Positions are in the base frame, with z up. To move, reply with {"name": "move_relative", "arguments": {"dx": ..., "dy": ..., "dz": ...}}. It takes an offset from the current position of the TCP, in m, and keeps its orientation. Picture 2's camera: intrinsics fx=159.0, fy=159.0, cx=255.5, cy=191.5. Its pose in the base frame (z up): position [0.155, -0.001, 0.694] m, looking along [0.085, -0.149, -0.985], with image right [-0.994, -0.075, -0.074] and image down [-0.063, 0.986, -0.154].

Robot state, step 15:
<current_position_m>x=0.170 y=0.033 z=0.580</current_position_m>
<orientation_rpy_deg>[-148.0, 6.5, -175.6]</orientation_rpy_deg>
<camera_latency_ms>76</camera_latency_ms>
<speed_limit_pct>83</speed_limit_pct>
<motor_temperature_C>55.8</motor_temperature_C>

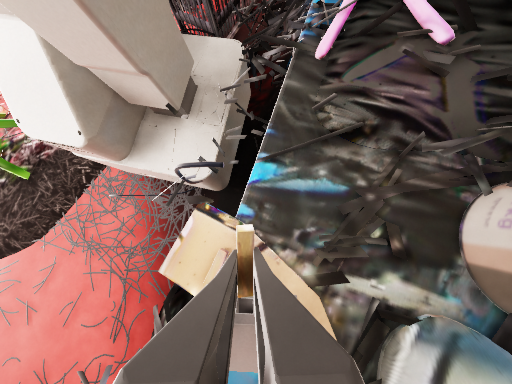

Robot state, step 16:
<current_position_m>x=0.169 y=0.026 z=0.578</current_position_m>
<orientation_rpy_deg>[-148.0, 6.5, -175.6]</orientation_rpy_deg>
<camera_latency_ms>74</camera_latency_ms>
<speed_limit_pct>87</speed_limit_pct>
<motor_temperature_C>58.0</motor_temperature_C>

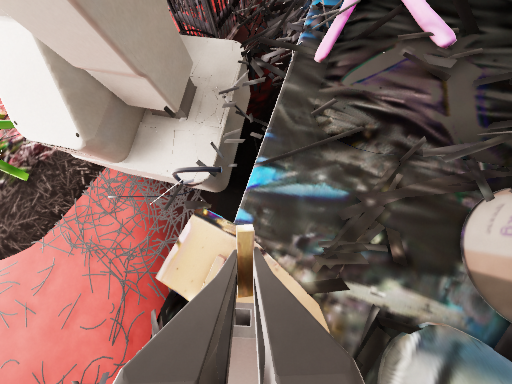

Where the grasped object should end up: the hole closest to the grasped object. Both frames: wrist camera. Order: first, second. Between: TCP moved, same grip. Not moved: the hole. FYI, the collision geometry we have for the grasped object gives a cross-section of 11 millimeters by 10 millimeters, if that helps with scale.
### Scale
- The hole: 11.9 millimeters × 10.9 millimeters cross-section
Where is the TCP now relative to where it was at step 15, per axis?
x=-0.001 y=-0.007 z=-0.002
